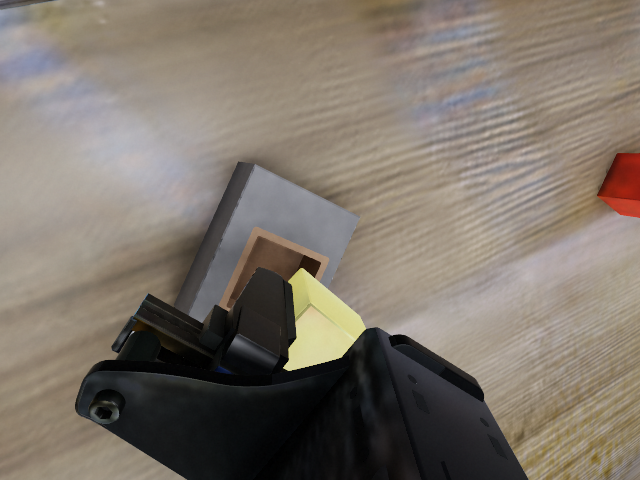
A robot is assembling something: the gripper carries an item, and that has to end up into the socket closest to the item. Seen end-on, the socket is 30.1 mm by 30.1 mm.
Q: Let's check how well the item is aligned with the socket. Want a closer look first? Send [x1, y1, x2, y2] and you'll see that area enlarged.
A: [170, 190, 390, 410]
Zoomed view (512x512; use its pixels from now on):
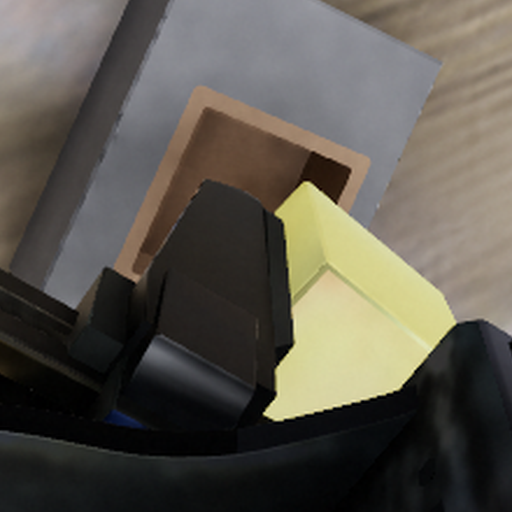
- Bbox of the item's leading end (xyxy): [174, 177, 444, 426]
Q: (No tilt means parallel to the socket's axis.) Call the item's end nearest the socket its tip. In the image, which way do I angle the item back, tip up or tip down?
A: Tip down
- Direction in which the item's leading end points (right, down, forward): [-0.12, -0.26, 0.96]
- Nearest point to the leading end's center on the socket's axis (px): (305, 268)
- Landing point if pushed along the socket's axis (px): (251, 251)
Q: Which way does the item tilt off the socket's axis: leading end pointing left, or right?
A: Right
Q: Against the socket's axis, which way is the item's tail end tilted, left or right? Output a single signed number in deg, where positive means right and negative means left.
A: -17
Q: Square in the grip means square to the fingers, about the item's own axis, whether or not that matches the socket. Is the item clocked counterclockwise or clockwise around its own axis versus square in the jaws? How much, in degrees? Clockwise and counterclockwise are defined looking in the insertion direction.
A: Clockwise, 8°
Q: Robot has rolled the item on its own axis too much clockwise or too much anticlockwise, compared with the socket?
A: clockwise
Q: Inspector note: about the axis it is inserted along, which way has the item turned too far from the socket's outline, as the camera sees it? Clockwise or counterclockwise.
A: clockwise
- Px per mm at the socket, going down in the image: 5.6
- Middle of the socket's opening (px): (245, 218)
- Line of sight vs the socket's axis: 25°
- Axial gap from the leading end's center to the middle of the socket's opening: 27.4 mm
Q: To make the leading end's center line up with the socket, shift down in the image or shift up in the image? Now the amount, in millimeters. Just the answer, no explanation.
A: Up, 6.1 mm
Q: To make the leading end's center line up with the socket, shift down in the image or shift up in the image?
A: Up
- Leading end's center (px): (311, 306)
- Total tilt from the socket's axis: 18°
